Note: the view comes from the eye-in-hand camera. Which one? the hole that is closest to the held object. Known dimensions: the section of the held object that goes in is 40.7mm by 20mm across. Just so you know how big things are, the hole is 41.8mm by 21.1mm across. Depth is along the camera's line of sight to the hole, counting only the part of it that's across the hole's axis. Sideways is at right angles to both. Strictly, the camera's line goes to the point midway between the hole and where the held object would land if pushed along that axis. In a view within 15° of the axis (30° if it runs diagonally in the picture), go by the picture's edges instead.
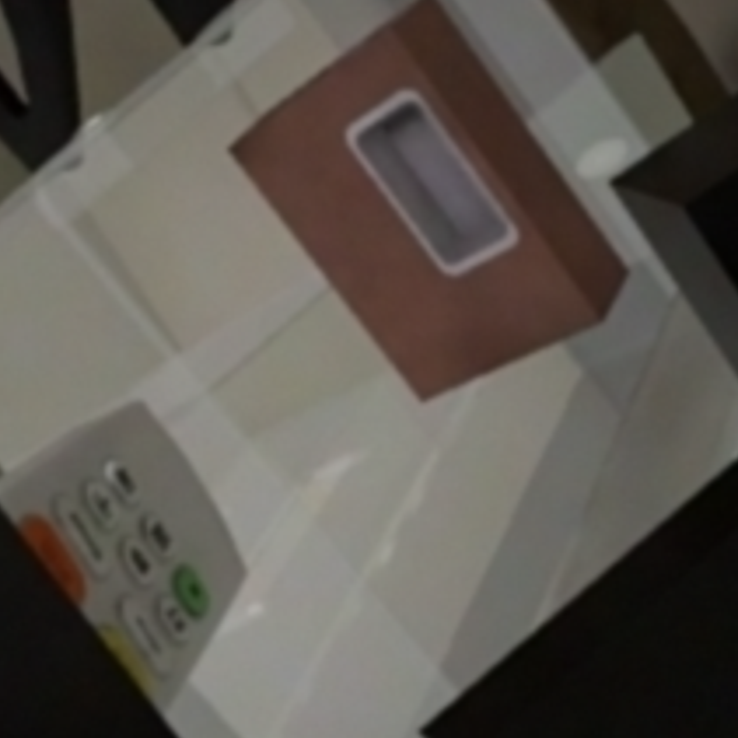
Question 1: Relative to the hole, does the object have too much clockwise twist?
Yes.

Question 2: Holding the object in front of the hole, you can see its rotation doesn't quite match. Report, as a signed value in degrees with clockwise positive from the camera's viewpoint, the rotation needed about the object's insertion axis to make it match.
-6 degrees

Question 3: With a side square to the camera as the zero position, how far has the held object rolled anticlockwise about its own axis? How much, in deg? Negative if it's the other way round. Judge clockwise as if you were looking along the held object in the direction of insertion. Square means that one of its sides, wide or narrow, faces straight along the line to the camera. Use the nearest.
-21

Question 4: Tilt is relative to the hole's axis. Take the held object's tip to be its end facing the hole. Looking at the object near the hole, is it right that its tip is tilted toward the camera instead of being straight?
No

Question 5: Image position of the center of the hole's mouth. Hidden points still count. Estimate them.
[430, 185]

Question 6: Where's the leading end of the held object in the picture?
[167, 494]

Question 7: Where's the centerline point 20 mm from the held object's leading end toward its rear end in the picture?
[114, 552]

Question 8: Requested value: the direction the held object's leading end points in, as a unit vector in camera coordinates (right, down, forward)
[0.45, -0.46, 0.77]
